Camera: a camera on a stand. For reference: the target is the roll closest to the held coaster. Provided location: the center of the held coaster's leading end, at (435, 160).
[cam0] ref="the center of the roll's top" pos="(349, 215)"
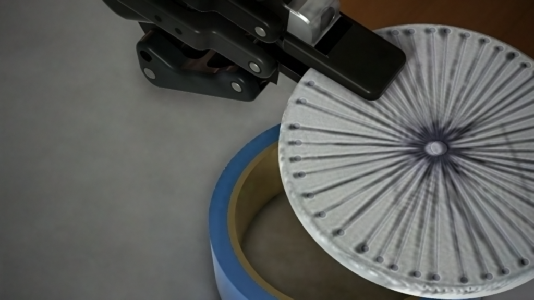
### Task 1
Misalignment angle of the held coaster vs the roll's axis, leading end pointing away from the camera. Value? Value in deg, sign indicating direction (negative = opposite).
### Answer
6

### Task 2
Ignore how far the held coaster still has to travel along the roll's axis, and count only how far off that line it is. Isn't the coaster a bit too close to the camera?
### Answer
No

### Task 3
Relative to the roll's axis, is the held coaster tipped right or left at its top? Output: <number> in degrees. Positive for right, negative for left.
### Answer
6

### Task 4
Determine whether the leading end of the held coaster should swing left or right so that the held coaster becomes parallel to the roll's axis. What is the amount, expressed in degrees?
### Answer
right, 6°
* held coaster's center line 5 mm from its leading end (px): (437, 152)
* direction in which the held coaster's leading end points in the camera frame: [-0.05, 0.54, 0.84]

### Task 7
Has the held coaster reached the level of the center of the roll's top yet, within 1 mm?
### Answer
no
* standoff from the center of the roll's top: 23 mm
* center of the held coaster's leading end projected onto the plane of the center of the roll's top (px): (432, 202)
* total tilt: 9°
